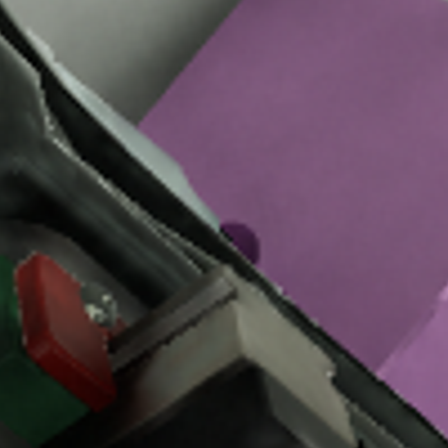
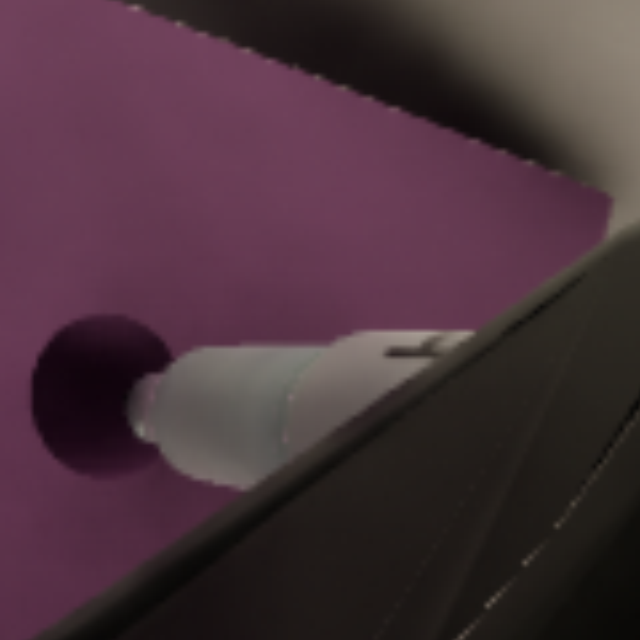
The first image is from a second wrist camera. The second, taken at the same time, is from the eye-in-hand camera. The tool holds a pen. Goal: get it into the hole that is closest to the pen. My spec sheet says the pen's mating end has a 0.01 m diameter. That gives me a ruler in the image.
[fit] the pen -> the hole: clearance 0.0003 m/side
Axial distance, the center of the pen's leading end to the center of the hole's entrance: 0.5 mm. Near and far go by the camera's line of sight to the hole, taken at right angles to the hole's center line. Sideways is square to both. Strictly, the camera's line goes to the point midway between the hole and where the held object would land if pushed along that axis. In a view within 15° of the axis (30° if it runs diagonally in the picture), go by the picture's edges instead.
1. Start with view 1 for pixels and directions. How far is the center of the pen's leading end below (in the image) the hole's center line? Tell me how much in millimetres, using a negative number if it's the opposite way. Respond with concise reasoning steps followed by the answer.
Leading end at (225, 250), hole at (215, 268)
Gap along the axis ≈ 0.5 mm
Pushed straight in, it lands at (228, 252)
Its miss has a component of 19.9 px toward the top of the picture
Scale that way ≈ 10.12 px/mm
Offset = 19.9 / 10.12 = 2.0 mm
So: -2.0
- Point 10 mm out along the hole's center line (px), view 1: (153, 215)
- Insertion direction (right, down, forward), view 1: [0.65, 0.58, 0.49]
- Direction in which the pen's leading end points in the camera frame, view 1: [0.64, 0.52, 0.56]
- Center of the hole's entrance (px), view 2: (107, 396)
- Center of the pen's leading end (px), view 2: (137, 405)
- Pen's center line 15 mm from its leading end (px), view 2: (230, 415)
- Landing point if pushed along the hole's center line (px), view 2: (134, 405)
